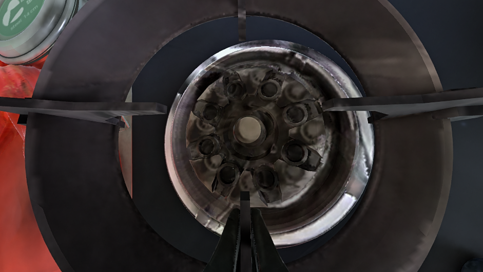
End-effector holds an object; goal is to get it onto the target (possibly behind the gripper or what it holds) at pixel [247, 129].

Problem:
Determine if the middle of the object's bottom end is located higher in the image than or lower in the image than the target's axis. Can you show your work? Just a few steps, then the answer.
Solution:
Leading end at (244,123), target at (247,129)
Gap along the axis ≈ 21.4 mm
Pushed straight on, it lands at (248,127)
Its miss has a component of 2.1 px toward the top of the picture
Scale that way ≈ 1.01 px/mm
Offset = 2.1 / 1.01 = 2.1 mm
Answer: higher
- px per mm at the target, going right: 1.0
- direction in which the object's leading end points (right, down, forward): [0.03, 0.21, 0.98]
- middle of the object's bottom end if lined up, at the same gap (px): (243,125)
